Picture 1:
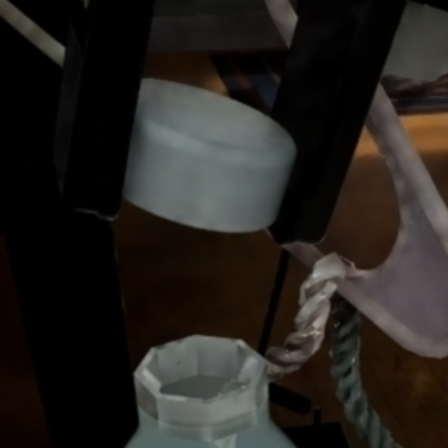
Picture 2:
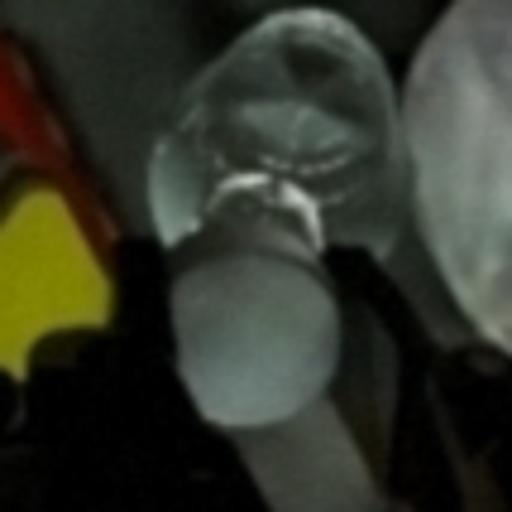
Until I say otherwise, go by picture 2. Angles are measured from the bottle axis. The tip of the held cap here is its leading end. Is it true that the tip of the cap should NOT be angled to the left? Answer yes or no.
yes
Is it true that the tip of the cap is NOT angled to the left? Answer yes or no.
no
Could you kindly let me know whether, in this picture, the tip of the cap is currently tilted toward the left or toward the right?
The tip is tilted toward the left.
